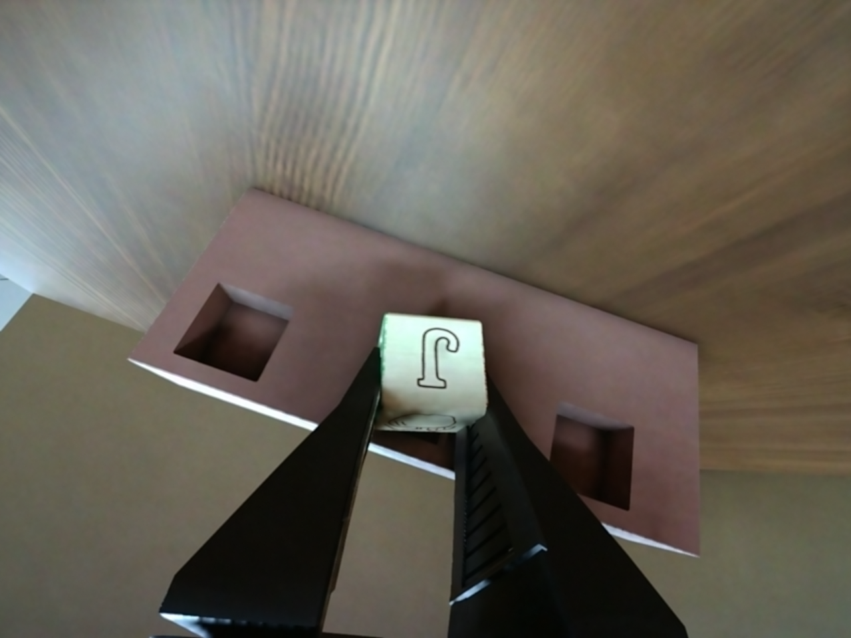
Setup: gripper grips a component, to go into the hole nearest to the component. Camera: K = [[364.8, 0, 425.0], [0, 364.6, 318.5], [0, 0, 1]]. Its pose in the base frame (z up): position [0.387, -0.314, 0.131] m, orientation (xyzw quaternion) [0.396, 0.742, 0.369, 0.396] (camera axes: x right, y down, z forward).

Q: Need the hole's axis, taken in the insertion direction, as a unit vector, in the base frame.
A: [0.97, 0.25, 0.00]
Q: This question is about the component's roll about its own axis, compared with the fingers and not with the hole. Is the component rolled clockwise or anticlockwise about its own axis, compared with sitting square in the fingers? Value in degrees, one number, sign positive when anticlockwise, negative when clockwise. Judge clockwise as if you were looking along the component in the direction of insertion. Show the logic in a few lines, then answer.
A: Across its leading end, its midline runs from (374, 386) to (458, 391)
Square in the fingers, that would run from (375, 381) to (458, 396)
So it's rolled about 7° anticlockwise
Final answer: 7
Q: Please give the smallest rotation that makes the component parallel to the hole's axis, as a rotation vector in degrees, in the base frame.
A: [-1, 5, 2]
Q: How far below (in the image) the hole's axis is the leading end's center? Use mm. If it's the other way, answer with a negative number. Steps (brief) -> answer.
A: Leading end at (417, 389), hole at (415, 391)
Gap along the axis ≈ 4.0 mm
Pushed straight in, it lands at (415, 391)
Its miss has a component of 0.3 px toward the top of the picture
Scale that way ≈ 2.72 px/mm
Offset = 0.3 / 2.72 = 0.1 mm
Final answer: -0.1
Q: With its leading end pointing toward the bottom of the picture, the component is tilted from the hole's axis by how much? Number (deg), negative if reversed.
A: 4
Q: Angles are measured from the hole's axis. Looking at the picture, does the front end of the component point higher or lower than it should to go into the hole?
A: lower
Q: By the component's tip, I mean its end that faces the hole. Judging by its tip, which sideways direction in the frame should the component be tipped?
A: Right
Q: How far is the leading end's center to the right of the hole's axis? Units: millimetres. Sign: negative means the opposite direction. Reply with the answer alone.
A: 0.1
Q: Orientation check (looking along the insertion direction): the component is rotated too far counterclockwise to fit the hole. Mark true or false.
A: True
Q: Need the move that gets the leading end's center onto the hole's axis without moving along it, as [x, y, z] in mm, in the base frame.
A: [0.0, -0.1, 0.1]
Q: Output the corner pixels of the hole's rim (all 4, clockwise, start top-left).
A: (389, 340), (466, 367), (444, 447), (359, 418)
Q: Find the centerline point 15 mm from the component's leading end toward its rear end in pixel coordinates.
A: (425, 375)
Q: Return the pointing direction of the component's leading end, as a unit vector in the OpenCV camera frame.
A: [-0.20, 0.45, 0.87]
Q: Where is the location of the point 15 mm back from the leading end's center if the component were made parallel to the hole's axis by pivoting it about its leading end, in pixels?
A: (423, 379)
